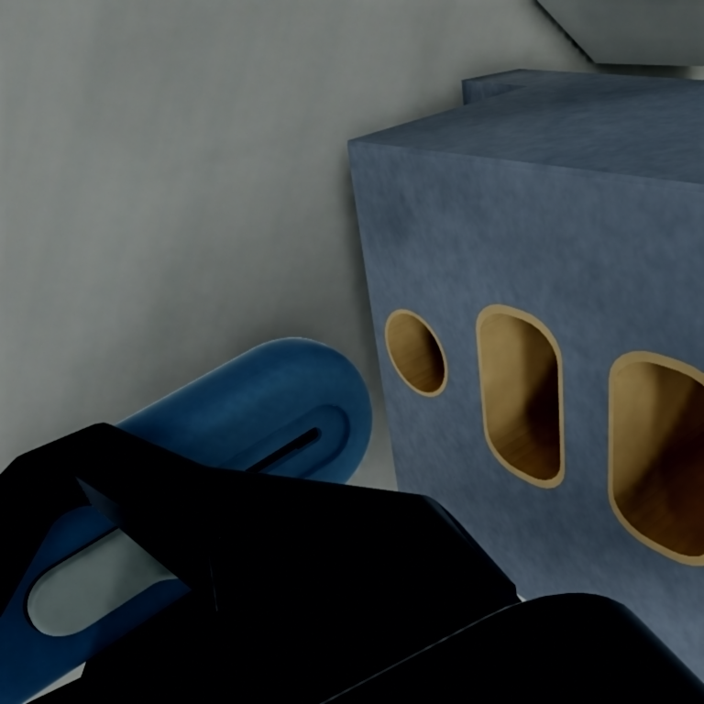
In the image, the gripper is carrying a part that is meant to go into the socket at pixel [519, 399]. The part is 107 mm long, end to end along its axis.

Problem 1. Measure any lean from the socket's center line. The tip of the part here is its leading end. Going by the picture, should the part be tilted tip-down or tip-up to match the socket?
tip-down
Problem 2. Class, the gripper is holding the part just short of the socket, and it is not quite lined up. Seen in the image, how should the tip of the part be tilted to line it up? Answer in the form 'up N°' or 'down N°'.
down 3.9°
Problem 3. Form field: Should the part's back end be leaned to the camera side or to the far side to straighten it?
The back end should be leaned 5.8° to the camera side.
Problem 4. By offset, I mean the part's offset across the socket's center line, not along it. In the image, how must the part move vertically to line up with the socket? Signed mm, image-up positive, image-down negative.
-16.8 mm
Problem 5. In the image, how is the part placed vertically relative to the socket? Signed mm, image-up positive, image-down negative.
+16.8 mm
